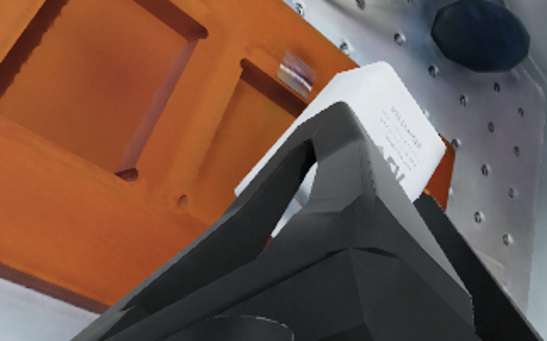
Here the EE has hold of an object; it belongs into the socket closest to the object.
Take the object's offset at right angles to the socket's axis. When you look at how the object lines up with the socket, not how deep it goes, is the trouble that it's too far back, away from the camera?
Yes
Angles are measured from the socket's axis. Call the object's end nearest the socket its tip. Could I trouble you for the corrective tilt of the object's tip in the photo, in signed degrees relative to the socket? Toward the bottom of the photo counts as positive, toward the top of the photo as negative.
+3.5°
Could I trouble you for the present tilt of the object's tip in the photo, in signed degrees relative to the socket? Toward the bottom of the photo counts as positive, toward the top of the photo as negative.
-3.5°
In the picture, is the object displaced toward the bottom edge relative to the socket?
Yes
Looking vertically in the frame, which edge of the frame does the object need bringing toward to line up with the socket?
The top edge
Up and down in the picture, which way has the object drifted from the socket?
Down
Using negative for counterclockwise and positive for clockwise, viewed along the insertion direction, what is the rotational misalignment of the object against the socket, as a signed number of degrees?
+17.7°
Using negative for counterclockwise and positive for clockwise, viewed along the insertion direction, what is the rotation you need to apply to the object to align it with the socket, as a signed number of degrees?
-17.7°
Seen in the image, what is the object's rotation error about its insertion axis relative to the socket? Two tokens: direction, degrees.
clockwise 17.7
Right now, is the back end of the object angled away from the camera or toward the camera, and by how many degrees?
Toward the camera, 5.5 degrees
